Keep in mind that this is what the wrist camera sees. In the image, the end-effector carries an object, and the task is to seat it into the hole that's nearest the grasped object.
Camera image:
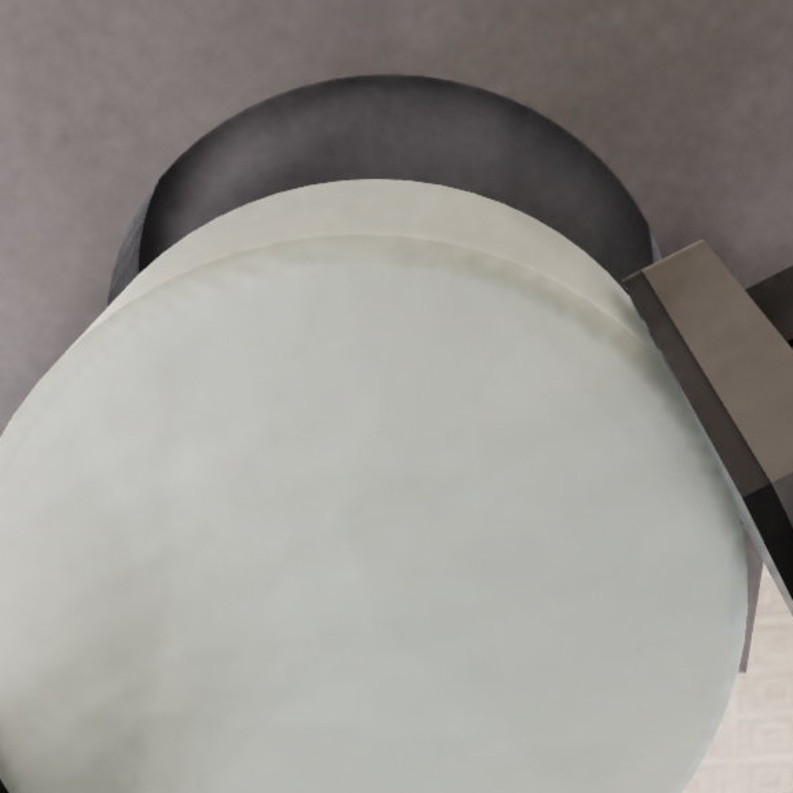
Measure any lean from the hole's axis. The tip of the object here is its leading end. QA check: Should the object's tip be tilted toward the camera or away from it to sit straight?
The tip should be tilted 10° toward the camera.

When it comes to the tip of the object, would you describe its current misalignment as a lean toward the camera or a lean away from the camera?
Away

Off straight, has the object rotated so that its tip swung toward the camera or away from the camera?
Away from the camera

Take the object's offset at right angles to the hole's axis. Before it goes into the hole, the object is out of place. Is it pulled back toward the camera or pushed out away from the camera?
Pushed out
